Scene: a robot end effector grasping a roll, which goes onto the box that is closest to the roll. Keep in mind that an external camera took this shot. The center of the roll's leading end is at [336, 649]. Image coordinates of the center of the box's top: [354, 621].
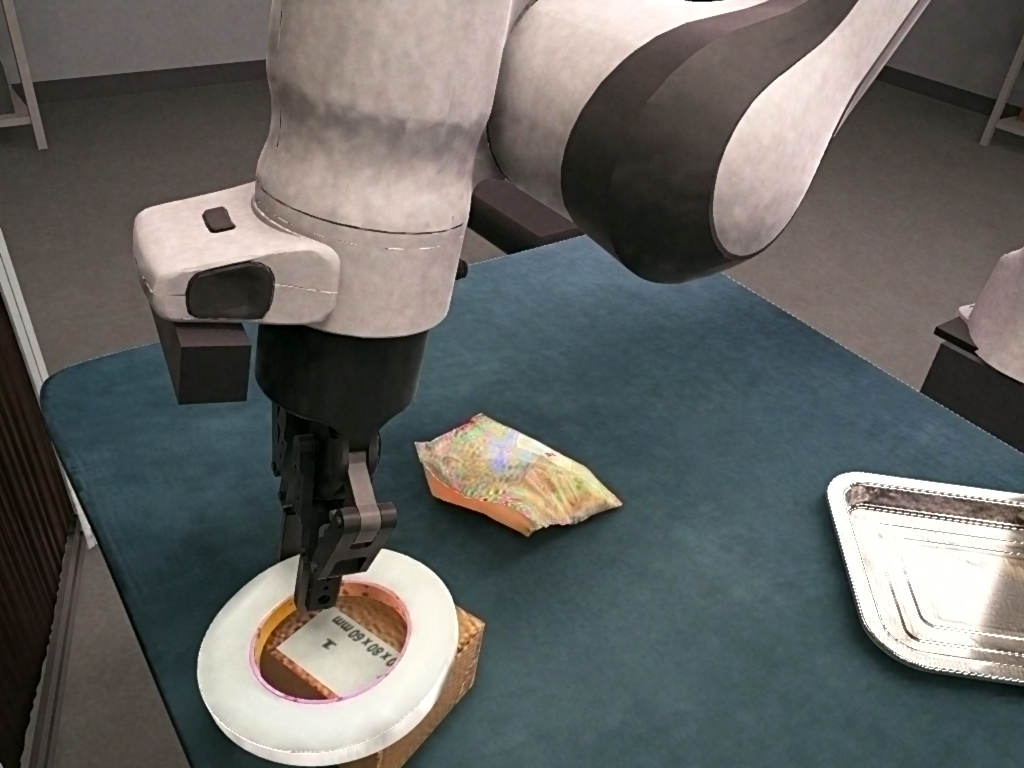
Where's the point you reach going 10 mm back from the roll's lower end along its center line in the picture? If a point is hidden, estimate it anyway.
[333, 636]
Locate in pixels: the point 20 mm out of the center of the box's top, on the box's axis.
[353, 596]
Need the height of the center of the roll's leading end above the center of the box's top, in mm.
11.8 mm
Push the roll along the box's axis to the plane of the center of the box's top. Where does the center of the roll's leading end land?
[336, 664]
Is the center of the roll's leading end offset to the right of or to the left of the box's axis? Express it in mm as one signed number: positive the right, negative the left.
-10.0
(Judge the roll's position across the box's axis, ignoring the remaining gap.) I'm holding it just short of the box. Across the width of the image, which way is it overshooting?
To the left.
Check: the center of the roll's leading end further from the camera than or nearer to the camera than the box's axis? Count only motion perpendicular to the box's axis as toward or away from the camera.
nearer
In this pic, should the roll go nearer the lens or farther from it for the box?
Farther
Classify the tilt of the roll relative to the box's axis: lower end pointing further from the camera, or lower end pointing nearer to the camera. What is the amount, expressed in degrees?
nearer, 1.3°
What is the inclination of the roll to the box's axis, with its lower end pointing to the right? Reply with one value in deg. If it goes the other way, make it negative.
4.0
